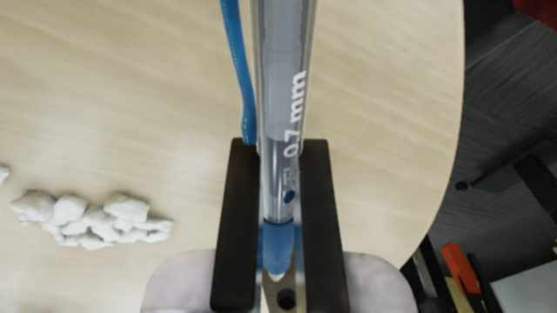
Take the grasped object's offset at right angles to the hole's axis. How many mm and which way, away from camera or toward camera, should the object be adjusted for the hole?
6 mm toward the camera.

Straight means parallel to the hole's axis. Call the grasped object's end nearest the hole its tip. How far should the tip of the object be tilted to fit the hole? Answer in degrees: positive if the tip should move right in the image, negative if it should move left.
+3°

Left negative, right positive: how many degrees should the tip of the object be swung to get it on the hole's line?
3°

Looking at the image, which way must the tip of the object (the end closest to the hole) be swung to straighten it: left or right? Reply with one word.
right

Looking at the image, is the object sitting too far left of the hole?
Yes
